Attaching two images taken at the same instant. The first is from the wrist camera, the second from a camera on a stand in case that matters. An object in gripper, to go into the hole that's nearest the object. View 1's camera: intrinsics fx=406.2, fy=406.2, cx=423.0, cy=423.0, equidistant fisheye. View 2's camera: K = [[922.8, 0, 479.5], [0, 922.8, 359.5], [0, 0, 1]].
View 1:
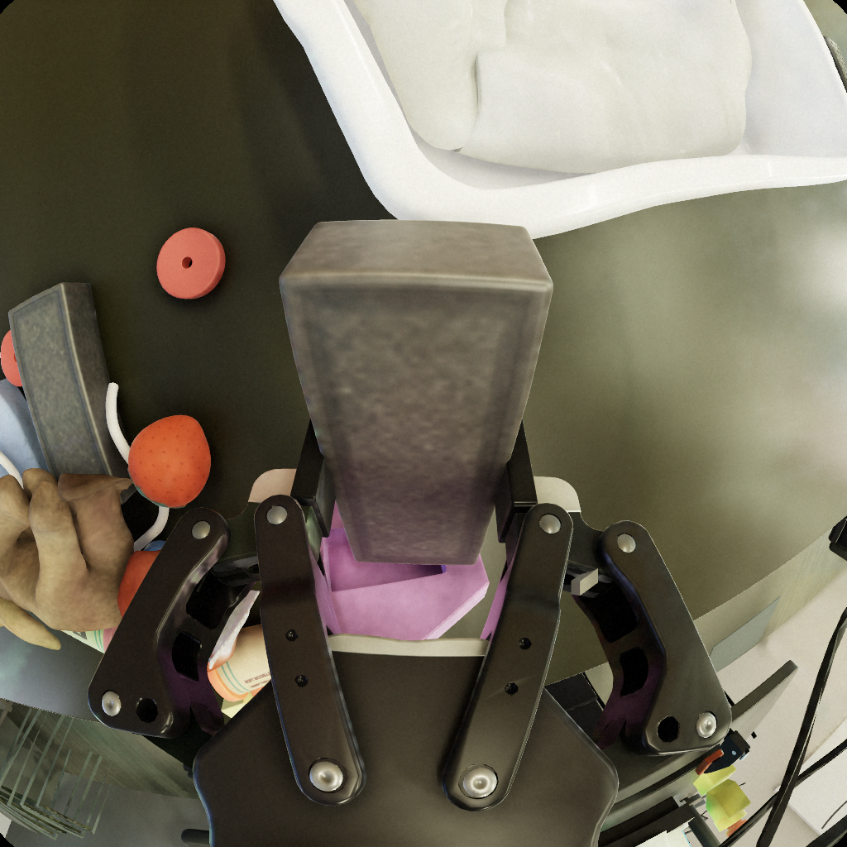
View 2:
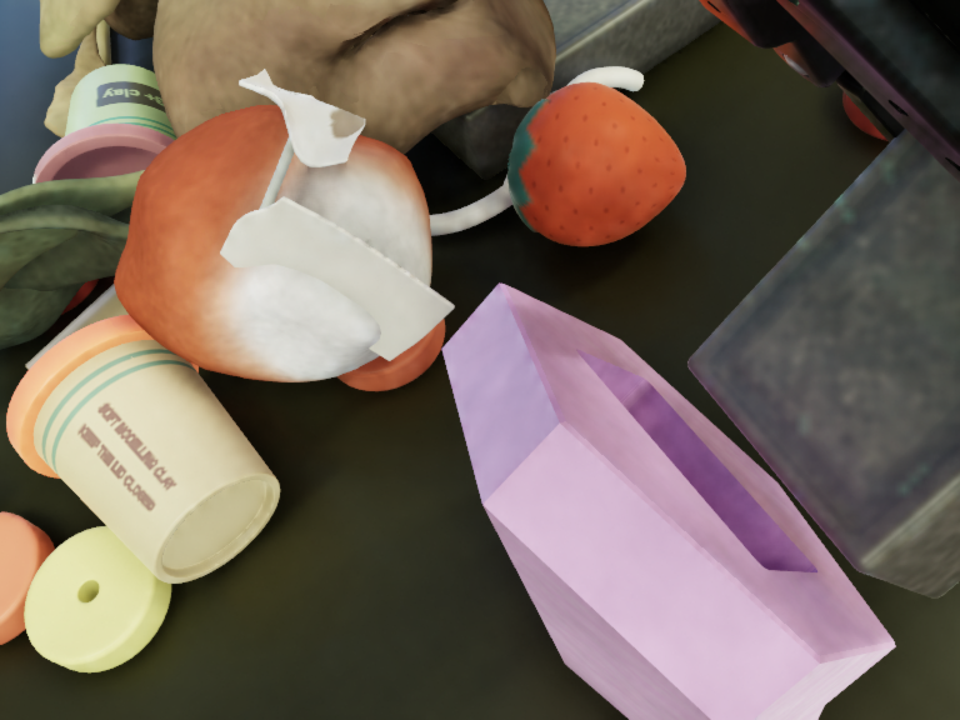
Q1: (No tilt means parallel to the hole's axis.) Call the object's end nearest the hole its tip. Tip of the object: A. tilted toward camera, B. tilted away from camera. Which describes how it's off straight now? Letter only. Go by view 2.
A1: B
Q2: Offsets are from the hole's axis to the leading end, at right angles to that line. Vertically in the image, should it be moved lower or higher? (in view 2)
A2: Higher
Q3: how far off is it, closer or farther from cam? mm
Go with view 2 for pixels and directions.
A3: closer, 5 mm
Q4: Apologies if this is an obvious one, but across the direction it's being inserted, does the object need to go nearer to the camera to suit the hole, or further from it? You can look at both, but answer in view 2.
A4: further
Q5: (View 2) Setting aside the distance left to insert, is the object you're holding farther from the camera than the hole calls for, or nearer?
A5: Nearer
